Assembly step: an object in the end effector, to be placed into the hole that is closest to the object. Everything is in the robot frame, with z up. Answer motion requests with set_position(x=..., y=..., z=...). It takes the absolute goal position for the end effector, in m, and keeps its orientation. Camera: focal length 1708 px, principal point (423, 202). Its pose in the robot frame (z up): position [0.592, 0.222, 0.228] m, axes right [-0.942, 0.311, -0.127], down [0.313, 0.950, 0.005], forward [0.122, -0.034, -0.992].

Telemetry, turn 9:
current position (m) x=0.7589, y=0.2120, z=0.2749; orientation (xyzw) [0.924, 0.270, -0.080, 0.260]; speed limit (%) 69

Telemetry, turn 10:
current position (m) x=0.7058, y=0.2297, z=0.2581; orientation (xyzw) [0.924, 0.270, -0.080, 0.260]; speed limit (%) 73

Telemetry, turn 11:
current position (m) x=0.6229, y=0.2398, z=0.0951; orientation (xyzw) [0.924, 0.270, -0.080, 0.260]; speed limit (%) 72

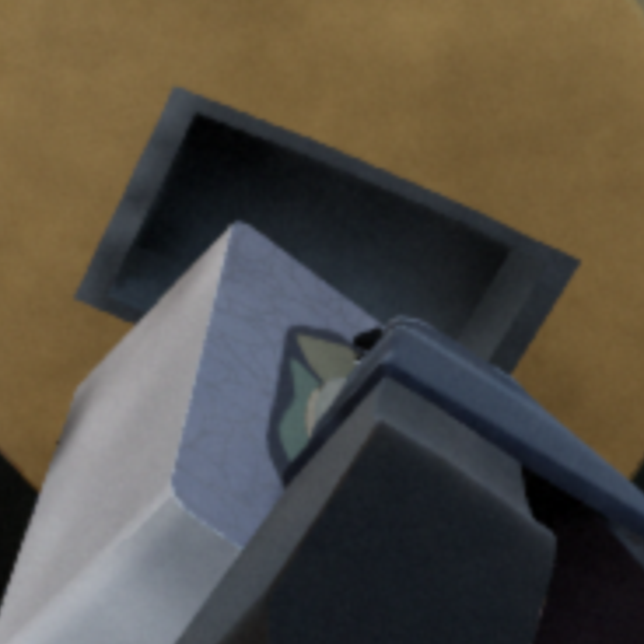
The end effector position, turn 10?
x=0.7058, y=0.2297, z=0.2581
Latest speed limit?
72%
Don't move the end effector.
set_position(x=0.6229, y=0.2398, z=0.0951)
